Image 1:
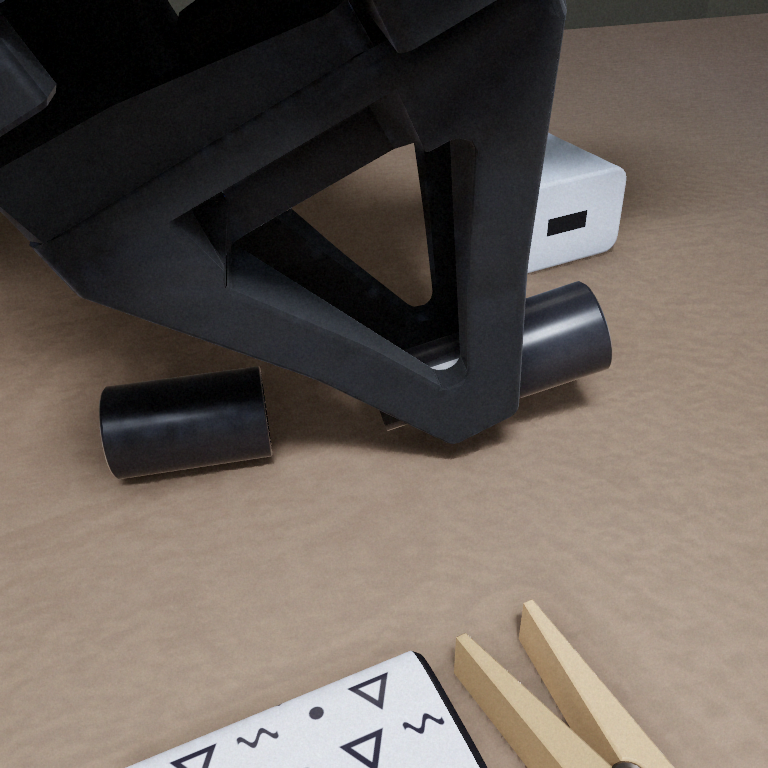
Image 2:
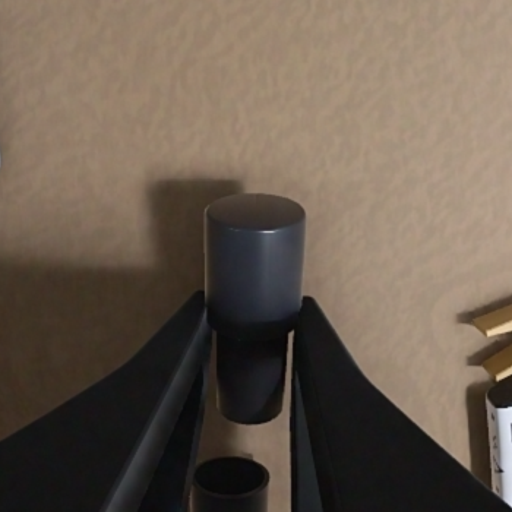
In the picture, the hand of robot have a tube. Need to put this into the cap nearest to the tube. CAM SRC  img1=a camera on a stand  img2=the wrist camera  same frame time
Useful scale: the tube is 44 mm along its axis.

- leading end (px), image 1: (376, 397)
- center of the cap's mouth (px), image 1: (266, 410)
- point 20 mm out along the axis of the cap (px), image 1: (368, 396)
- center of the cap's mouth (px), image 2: (229, 475)
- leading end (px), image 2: (250, 403)
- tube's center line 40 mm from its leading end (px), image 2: (255, 228)
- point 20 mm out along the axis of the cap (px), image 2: (230, 400)
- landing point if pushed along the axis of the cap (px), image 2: (248, 482)
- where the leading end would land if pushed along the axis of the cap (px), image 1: (266, 412)
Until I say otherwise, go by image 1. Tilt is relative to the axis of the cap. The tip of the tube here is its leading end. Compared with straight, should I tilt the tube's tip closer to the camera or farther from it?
Closer to the camera.
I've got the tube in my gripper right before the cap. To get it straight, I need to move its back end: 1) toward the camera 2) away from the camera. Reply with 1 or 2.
2
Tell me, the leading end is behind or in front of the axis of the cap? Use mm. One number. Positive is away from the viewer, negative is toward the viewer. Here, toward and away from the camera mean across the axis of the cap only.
-5
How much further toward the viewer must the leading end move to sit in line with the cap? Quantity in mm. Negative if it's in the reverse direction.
-5
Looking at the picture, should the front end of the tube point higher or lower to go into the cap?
higher
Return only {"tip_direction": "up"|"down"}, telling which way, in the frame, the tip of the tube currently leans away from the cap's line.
{"tip_direction": "down"}
